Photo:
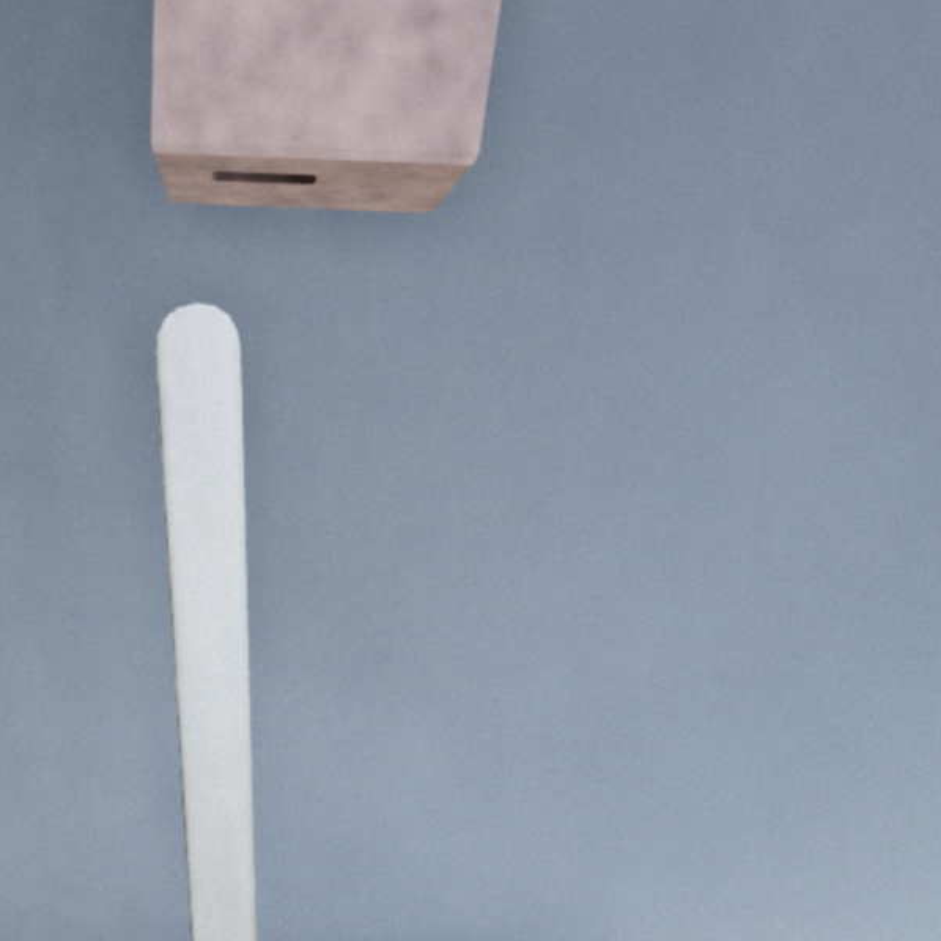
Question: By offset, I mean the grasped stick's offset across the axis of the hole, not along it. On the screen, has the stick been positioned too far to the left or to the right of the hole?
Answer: It has been positioned too far to the left.

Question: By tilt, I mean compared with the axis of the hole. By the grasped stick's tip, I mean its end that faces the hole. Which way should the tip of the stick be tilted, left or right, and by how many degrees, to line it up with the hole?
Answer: Right, 5.4 degrees
